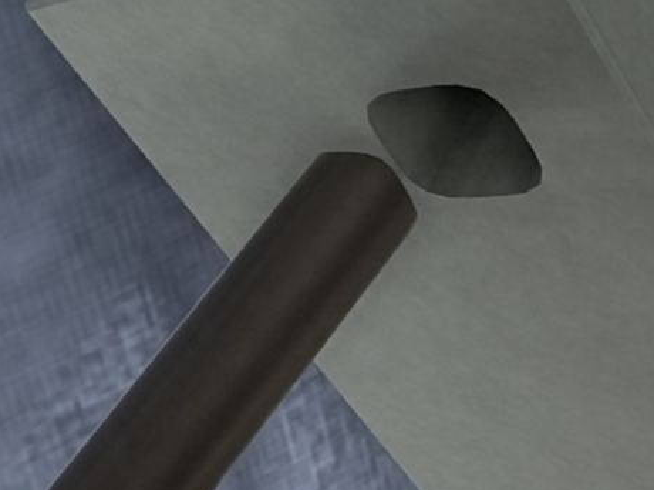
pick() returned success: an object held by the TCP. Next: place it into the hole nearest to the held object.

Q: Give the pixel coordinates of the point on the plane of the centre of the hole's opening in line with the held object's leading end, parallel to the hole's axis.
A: (405, 118)
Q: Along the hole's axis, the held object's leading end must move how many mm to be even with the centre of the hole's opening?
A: 5.4 mm
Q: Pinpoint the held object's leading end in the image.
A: (371, 181)
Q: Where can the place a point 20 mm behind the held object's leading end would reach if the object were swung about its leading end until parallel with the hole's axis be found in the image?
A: (229, 447)
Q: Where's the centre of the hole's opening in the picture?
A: (452, 143)
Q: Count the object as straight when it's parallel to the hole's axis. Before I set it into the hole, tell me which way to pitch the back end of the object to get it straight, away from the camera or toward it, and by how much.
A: Toward the camera by 3.4°
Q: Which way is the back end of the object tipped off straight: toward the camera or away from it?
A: The back end is tipped away from the camera.
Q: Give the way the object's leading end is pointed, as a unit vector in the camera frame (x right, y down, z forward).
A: [0.63, -0.71, 0.32]
